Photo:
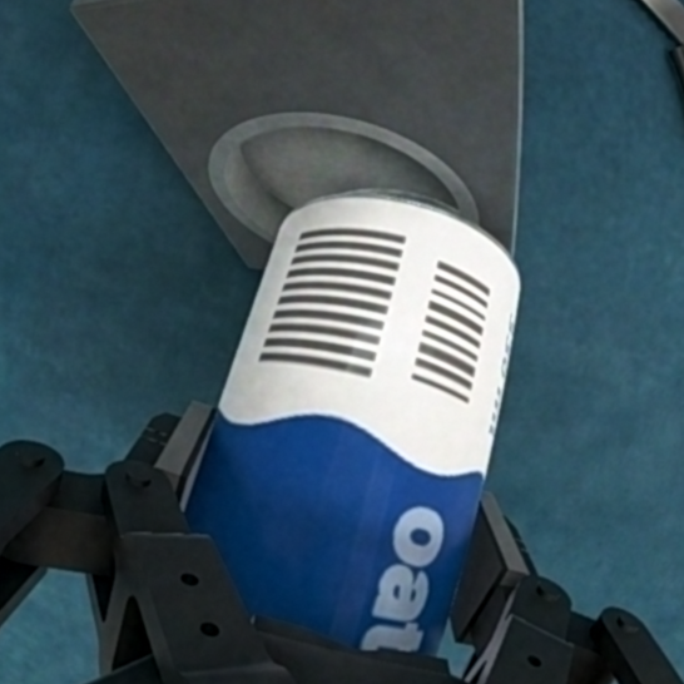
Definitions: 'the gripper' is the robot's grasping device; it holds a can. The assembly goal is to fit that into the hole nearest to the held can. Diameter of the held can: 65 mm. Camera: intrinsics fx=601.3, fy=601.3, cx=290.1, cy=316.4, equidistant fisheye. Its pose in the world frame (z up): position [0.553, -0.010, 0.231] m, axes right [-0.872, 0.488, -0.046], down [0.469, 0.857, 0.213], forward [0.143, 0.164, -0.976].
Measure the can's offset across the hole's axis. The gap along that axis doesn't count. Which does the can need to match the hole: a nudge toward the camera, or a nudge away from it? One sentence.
It needs a nudge toward the camera.

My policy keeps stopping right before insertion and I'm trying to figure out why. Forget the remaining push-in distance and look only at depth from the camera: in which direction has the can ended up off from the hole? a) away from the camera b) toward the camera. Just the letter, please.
a

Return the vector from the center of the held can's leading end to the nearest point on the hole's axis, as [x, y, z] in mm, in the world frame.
[13.4, -13.7, -0.5]

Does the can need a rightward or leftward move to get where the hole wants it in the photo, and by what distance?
Leftward, 19.1 mm

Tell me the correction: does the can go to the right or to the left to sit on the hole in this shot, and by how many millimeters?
To the left, 19.1 millimeters

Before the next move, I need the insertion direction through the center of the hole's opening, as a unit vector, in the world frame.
[-0.61, -0.58, -0.54]
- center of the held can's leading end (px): [403, 243]
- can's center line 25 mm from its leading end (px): [382, 327]
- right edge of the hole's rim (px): [457, 239]
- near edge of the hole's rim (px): [351, 132]
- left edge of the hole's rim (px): [225, 178]
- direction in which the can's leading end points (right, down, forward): [0.29, -0.89, 0.34]
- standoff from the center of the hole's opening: 5.0 mm
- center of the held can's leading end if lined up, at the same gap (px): [335, 222]
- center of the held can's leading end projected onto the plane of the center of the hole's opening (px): [407, 228]
